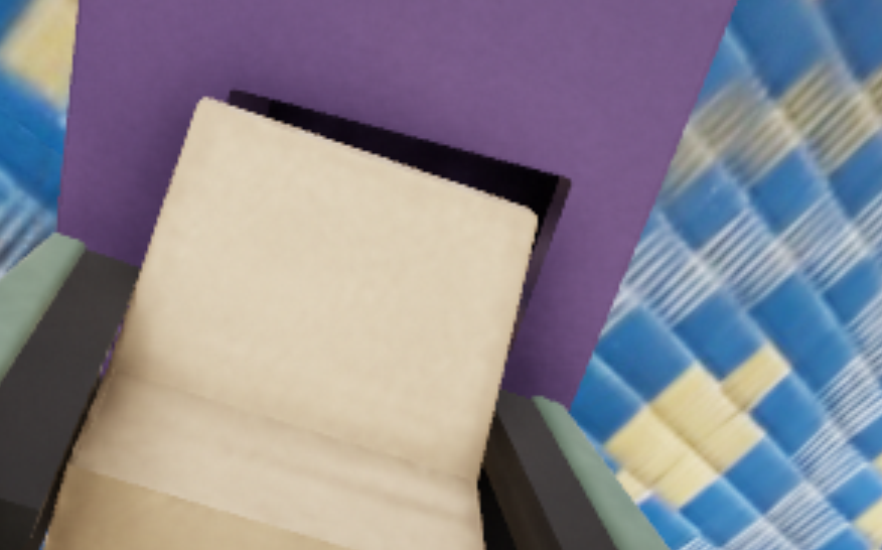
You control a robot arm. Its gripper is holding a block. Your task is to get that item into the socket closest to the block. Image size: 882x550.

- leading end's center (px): (311, 307)
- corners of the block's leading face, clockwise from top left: (202, 95), (532, 209), (402, 484), (112, 395)
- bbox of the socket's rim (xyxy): [178, 87, 573, 478]
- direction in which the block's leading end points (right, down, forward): [0.03, -0.37, 0.93]
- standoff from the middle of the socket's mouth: 10 mm
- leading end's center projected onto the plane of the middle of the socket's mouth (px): (327, 285)
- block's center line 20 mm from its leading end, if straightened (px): (269, 363)
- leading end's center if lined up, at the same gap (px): (337, 313)
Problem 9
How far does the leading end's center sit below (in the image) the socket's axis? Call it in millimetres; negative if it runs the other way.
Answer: -1
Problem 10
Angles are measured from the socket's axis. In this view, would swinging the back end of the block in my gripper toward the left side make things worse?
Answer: No
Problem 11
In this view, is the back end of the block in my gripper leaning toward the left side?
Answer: No
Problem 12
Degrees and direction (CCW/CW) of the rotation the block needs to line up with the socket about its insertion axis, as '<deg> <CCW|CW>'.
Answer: 7 CCW
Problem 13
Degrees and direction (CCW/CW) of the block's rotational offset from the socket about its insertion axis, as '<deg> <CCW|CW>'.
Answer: 7 CW
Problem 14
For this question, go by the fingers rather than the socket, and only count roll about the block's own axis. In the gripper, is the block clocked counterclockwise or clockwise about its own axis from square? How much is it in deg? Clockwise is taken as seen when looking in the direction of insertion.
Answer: 2 degrees counterclockwise
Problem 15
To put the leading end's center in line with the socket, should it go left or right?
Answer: right
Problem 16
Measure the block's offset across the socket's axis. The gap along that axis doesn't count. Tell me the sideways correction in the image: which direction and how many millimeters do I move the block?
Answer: Right, 4 mm
